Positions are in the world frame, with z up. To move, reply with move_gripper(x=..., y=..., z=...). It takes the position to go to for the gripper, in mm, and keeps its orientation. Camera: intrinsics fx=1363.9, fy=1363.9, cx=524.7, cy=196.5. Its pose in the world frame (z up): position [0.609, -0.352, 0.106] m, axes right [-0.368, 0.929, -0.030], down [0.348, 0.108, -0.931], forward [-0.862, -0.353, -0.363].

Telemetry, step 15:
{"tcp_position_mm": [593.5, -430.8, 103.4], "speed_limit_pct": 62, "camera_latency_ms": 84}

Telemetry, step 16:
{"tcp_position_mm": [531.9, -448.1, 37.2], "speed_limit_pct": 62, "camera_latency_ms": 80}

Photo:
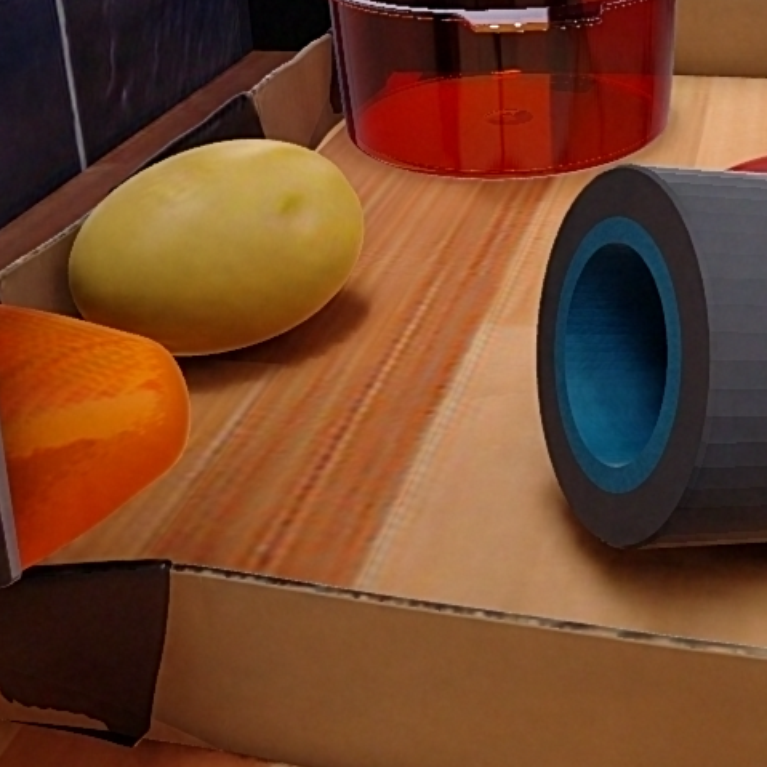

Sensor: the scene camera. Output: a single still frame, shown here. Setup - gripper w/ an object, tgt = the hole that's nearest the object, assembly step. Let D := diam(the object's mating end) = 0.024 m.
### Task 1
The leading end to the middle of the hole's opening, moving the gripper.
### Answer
move_gripper(x=492.9, y=-417.5, z=27.6)
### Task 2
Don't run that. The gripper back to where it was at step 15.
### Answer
move_gripper(x=593.5, y=-430.8, z=103.4)
